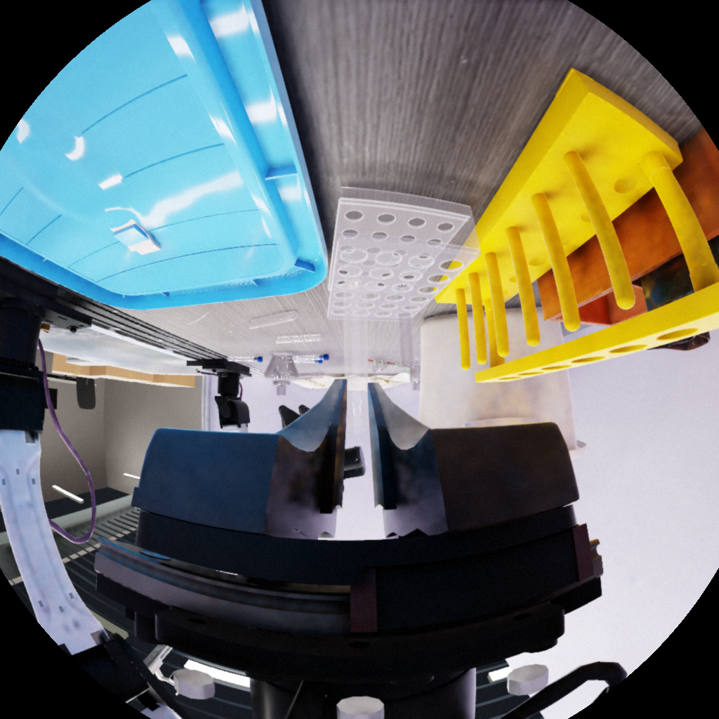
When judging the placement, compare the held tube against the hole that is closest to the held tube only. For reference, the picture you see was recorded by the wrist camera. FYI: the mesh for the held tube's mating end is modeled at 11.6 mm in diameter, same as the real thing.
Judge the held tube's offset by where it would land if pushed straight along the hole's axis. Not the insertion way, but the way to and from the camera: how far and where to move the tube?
1.7 mm farther from the camera

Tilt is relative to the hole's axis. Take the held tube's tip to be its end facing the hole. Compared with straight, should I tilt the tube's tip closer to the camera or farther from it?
Farther from the camera.

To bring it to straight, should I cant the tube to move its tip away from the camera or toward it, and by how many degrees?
Tip away from the camera, 14.8°
